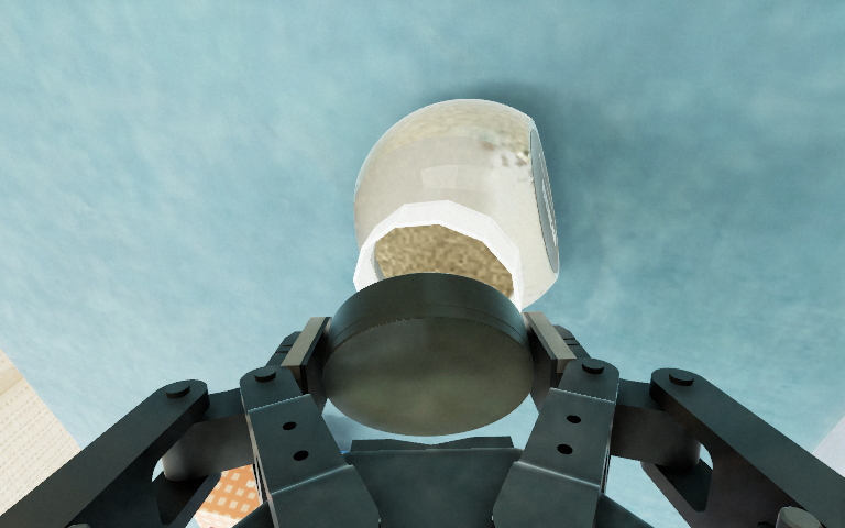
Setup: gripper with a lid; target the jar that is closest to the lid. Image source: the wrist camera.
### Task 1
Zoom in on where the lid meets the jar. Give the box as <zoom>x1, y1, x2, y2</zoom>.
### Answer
<zoom>310, 70, 660, 420</zoom>
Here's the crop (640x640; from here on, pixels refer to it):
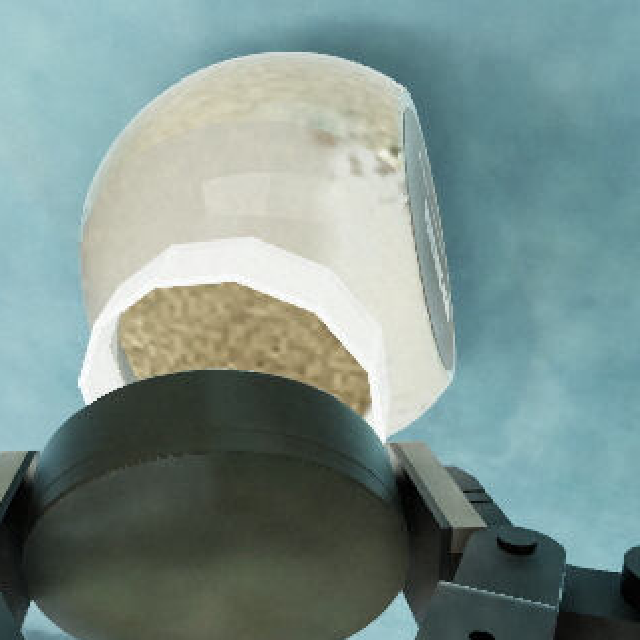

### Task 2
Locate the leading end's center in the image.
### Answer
[213, 497]

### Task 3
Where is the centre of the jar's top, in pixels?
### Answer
[226, 411]

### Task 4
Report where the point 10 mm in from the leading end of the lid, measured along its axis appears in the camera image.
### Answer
[215, 543]

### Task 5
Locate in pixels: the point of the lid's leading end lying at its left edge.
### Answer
[34, 475]

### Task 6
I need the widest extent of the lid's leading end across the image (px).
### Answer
359

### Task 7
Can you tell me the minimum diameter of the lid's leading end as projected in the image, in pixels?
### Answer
225

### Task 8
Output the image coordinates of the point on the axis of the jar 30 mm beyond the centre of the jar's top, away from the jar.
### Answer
[184, 528]

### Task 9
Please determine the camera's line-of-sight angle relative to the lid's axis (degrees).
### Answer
52

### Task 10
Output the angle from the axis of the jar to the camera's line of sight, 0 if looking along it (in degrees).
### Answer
40

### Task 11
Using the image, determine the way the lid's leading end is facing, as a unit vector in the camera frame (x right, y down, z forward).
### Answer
[-0.01, -0.67, 0.74]

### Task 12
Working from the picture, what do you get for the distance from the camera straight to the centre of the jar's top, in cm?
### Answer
15.1 cm

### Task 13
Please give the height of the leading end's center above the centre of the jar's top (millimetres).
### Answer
11.3

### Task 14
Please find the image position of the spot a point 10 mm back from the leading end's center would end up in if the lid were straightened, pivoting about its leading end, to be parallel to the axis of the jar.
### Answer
[200, 537]

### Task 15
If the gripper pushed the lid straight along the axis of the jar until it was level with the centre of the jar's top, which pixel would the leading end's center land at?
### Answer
[227, 456]

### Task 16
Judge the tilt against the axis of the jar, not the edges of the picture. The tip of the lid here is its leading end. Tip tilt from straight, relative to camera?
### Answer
4° toward the camera.

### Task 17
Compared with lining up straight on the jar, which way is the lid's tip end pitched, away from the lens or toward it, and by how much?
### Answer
Toward the lens, 4°

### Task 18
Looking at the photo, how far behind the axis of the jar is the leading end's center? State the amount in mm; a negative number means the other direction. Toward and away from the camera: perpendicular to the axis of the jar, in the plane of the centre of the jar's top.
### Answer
10.9

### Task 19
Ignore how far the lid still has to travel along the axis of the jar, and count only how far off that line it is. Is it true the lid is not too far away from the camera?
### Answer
No

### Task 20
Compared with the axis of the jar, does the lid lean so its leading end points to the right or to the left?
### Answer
left

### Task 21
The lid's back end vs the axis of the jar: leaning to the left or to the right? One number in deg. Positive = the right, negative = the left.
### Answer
16
